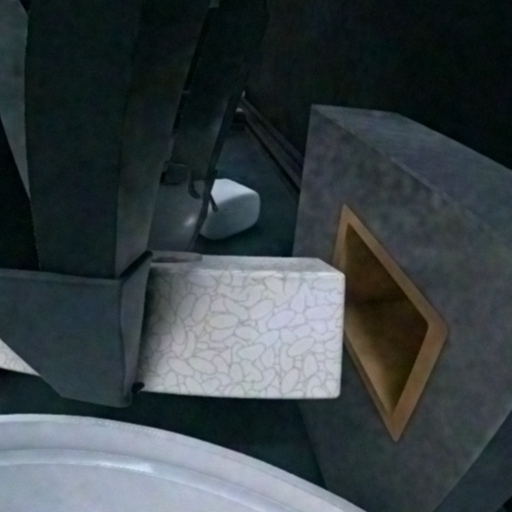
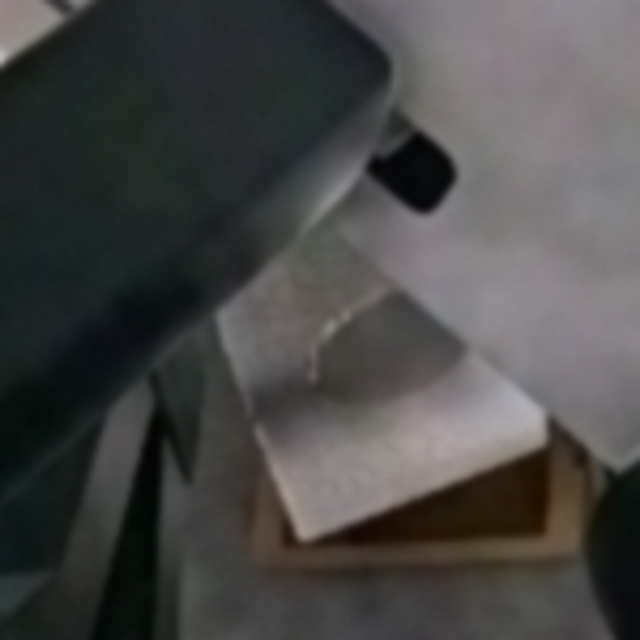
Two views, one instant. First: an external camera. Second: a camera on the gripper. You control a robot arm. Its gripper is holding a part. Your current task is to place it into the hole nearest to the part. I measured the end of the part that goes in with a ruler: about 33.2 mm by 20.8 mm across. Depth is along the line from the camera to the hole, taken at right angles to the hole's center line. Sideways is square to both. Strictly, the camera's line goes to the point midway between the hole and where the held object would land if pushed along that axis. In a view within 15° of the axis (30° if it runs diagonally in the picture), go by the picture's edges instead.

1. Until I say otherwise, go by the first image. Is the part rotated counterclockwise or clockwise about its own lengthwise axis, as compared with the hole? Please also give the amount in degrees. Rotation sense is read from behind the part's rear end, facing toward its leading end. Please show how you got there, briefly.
Across its leading end, its midline runs from [327, 366] to [330, 263]
Matched to the hole, that would run from [324, 354] to [334, 272]
So it's rolled about 27° counterclockwise
So: 27 degrees counterclockwise
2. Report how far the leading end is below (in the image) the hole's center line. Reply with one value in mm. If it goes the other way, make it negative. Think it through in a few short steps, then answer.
Leading end at [329, 316], hole at [369, 313]
Gap along the axis ≈ 8.5 mm
Pushed straight in, it lands at [368, 312]
Its miss has a component of 0.7 px up in the image
Scale that way ≈ 4.92 px/mm
Offset = 0.7 / 4.92 = 0.1 mm
So: -0.1
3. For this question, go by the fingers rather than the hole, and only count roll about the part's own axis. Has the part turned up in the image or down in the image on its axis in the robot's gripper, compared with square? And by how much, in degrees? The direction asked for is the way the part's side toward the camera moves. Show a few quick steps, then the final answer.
Across its leading end, its midline runs from [327, 366] to [330, 263]
Square in the fingers, that would run from [325, 359] to [333, 267]
So it's rolled about 18° up in the image
So: 18 degrees up
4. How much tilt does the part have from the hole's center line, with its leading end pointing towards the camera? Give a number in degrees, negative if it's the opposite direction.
11
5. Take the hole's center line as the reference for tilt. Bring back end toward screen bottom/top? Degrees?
Toward screen bottom, 5°
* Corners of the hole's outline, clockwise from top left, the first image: [348, 221], [429, 325], [390, 418], [331, 305]
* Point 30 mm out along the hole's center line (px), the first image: [217, 324]
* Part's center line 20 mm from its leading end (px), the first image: [225, 314]
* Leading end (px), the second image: [397, 430]
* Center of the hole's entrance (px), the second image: [417, 460]
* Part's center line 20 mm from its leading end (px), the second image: [377, 342]
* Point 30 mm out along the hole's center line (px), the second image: [335, 346]
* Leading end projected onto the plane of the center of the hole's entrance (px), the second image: [419, 460]
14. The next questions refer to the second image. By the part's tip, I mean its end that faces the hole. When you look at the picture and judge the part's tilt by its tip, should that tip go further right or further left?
The tip should go further right.
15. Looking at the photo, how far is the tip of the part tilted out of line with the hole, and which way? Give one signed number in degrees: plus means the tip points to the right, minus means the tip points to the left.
-12°
